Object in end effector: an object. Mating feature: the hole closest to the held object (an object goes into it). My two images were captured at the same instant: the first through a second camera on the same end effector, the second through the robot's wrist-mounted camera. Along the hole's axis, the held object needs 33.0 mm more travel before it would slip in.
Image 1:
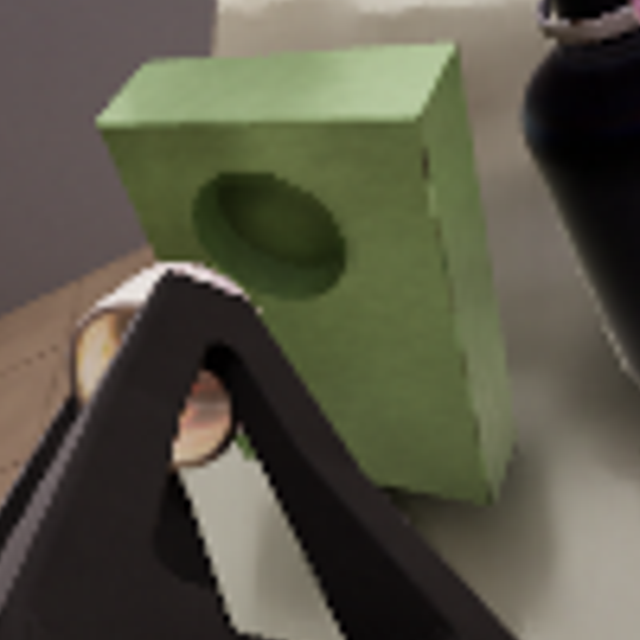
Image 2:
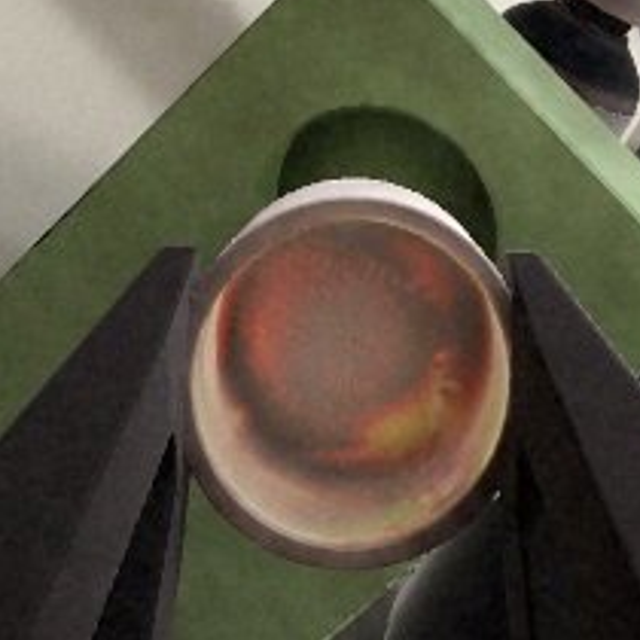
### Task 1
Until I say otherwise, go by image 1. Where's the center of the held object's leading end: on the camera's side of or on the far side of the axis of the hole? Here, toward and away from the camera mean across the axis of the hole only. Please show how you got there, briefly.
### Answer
Image 1: leading end at (194, 339), hole at (267, 238)
Image 2: leading end at (352, 326), hole at (371, 231)
Let g be the gap along the axis, d the offset away from image 1's camera, and s the offset to the right in image 1
s ≈ -1.5 mm
In image 1 it looks 19.9 mm out along the axis: 0.75 g + 0.67 d = 19.9
In image 2 it looks 4.1 mm across the axis (right is positive): -0.73 d + 0.68 s = 4.1
Solving: g = 32.8 mm, d = -7.0 mm
Answer: camera's side

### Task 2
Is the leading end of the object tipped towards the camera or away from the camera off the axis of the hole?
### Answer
away
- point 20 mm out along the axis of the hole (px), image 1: (222, 311)
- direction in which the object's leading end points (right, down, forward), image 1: [0.44, -0.49, 0.75]
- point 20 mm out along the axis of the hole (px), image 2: (323, 292)
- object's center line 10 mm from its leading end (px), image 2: (352, 359)
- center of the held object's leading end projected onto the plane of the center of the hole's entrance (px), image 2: (426, 217)
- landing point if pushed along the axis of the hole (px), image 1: (274, 211)

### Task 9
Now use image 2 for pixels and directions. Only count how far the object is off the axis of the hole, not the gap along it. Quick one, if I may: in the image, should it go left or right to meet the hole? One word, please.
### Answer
left

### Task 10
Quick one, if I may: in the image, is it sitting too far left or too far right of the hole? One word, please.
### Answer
right
